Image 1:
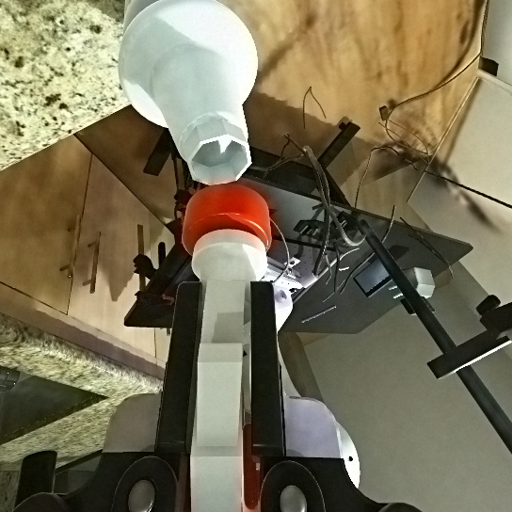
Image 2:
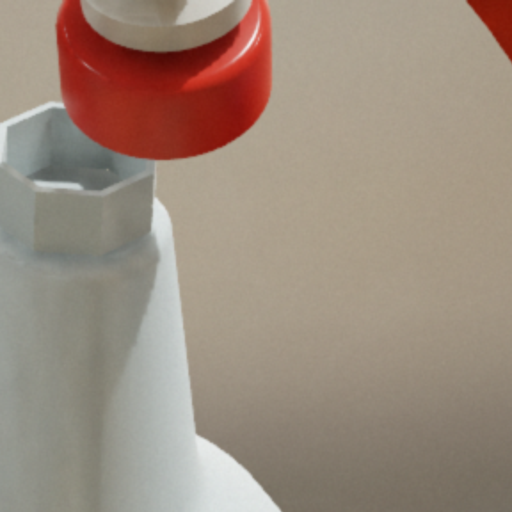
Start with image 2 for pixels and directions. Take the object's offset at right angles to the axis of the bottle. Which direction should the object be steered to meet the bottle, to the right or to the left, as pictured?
It should be steered to the left.
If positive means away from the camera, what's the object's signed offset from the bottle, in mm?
-3.5 mm
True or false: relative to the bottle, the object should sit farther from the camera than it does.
True
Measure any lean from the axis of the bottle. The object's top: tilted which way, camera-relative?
Toward the camera.
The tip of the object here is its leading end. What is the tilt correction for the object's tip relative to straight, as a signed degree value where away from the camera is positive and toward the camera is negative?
-13°
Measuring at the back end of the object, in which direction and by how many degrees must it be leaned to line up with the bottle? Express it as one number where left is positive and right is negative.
-5°
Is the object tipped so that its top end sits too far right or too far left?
left
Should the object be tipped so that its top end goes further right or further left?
right
